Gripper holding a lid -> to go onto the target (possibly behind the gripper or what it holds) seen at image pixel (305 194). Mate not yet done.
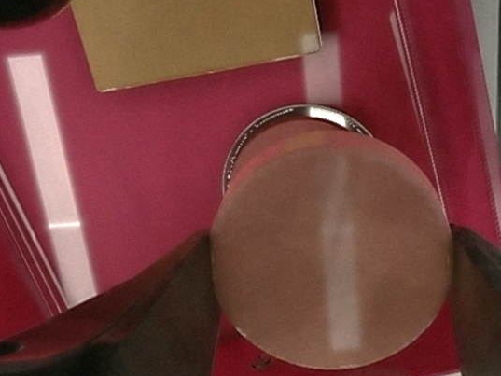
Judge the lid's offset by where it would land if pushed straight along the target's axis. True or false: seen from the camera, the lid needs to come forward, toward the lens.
False
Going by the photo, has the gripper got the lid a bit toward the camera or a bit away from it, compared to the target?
A bit toward the camera, 4.9 mm.
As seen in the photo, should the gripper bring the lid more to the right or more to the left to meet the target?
It should bring it more to the left.
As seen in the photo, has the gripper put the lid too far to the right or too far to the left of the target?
It has put it too far to the right.
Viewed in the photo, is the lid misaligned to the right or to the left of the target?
Right
